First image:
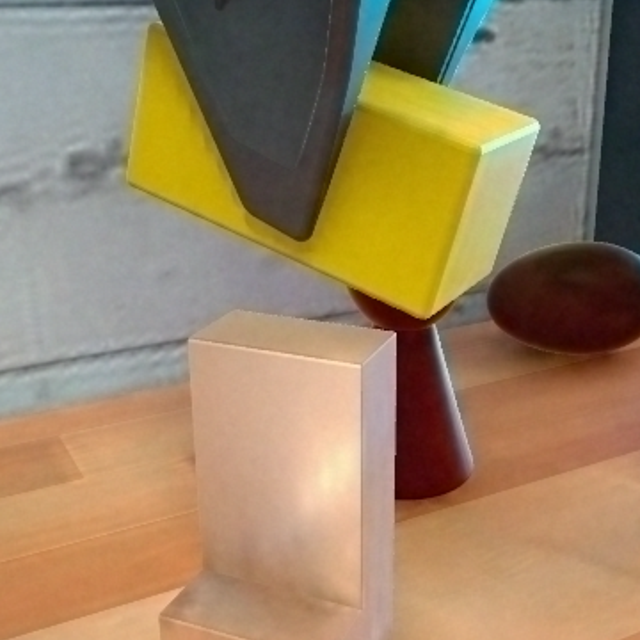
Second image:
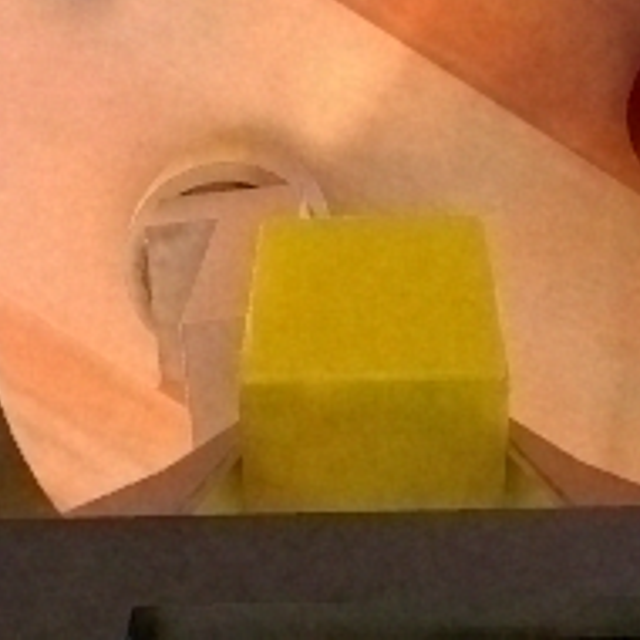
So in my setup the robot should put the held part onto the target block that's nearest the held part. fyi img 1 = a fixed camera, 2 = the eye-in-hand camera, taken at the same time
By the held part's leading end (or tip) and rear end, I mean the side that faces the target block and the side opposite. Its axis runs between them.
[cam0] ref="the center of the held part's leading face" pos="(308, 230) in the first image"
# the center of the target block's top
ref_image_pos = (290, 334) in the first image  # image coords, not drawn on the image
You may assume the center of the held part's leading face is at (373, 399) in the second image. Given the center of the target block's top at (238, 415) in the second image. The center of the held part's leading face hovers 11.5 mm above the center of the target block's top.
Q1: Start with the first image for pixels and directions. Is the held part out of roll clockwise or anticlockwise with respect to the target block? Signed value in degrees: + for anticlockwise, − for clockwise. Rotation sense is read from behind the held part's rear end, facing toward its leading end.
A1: -6

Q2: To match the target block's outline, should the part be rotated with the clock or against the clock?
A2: against

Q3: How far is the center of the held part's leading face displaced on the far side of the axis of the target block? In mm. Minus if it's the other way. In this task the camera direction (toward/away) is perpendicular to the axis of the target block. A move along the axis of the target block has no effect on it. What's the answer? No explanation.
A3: +21.0

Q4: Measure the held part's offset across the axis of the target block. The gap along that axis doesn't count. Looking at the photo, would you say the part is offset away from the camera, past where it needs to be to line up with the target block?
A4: Yes

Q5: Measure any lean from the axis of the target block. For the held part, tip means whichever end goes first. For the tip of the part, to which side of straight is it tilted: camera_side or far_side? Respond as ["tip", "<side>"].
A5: ["tip", "far_side"]

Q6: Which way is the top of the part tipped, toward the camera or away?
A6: toward
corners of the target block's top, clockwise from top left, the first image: (183, 338), (230, 308), (396, 330), (361, 364)
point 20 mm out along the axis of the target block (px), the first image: (287, 209)
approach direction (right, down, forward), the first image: [0.01, 0.94, 0.33]
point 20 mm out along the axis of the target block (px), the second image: (220, 500)
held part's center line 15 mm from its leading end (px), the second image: (374, 493)
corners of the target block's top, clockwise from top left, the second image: (174, 322), (280, 309), (302, 508), (197, 522)
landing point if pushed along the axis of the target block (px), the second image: (372, 358)
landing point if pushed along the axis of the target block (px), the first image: (309, 293)
